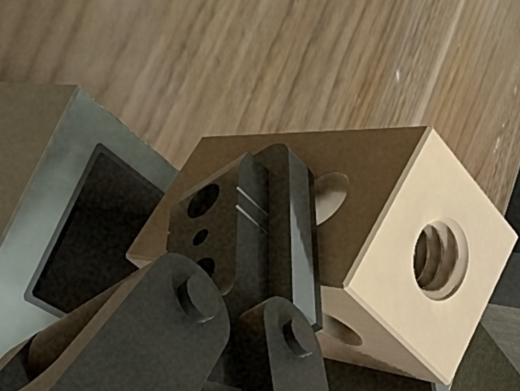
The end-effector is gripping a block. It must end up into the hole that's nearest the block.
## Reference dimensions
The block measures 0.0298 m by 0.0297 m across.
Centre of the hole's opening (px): [119, 255]
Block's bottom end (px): [214, 237]
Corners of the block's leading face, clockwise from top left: [202, 134], [292, 221], [225, 335], [122, 256]
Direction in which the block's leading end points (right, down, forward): [-0.70, -0.07, 0.71]
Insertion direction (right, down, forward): [-0.84, -0.13, 0.52]
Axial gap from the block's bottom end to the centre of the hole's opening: 1.3 cm
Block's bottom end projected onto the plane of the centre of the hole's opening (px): [169, 230]
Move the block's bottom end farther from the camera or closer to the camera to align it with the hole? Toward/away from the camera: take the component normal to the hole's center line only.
Closer
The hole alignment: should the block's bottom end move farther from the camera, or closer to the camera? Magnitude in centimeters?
Closer, 1.3 cm
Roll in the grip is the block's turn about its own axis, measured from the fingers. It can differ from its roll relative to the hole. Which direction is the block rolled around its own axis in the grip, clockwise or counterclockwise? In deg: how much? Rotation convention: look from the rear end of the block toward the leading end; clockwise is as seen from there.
Clockwise, 1°
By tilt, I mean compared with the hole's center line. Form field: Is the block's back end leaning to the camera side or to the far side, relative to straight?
The back end leans 14° to the camera side.
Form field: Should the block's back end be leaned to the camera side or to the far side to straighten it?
The back end should be leaned 14° to the far side.
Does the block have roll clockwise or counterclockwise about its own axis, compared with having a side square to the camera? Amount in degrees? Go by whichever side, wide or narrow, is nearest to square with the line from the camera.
Clockwise, 31°
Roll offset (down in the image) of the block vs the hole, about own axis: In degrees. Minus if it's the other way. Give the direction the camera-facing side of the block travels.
-8
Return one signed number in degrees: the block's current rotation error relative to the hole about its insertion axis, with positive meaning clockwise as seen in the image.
8
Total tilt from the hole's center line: 14°
